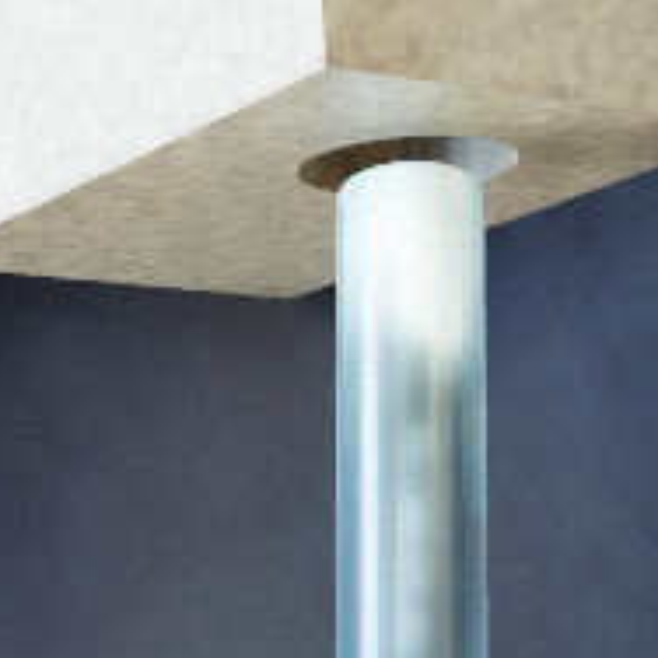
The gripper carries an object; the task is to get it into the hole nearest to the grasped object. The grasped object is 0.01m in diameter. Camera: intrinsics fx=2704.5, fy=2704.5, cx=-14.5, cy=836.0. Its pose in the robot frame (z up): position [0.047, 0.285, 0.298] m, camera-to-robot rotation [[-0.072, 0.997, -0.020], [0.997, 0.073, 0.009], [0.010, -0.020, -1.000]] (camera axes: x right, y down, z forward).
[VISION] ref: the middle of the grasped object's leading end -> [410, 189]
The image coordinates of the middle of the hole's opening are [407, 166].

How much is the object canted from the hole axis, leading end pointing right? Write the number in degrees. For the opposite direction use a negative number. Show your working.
Leading end at [410, 189]
20 mm back along its center line: [411, 464]
If it were straight, that would be at [421, 476]
The difference has a component of 9.5 px left
At about 14.75 px/mm, that's 9.5 / 14.75 = 0.6 mm
Its tail end leans asin(0.6 / 20) = 2° that way, so its leading end points right
So: +2
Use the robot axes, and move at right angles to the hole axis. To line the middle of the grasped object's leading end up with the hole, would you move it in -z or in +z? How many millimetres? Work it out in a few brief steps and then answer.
Move right ≈ -0.1 mm, along [-0.11, 0.98, 0.17]
Move away from the camera ≈ 5.3 mm, along [-0.02, 0.17, -0.98]
z: -0.1 × 0.17 + 5.3 × -0.98 = -5.2 mm
So: 5.2 mm -z
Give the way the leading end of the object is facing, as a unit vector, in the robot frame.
[-0.98, -0.04, -0.17]
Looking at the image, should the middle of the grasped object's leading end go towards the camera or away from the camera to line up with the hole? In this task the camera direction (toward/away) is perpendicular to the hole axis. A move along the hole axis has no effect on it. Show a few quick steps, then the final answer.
Leading end at [410, 189], hole at [407, 166]
Gap along the axis ≈ 3.0 mm
Pushed straight in, it lands at [408, 146]
Its miss has a component of 19.5 px towards the camera
Scale that way ≈ 3.71 px/mm
Offset = 19.5 / 3.71 = 5.3 mm
So: away
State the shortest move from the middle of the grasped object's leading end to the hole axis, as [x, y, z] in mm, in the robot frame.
[-0.1, 0.8, -5.2]
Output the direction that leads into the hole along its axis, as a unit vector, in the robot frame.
[-0.99, -0.11, 0.00]
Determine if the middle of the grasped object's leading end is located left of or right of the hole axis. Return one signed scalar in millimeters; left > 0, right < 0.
-0.1
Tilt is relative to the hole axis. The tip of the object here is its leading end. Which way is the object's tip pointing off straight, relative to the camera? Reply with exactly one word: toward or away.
away
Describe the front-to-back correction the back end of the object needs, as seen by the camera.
Leaning away from the camera
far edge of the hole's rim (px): [408, 193]
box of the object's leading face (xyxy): [338, 158, 482, 218]
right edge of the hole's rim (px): [519, 157]
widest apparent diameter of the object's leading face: 145 px
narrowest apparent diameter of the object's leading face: 60 px
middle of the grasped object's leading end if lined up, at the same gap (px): [408, 207]
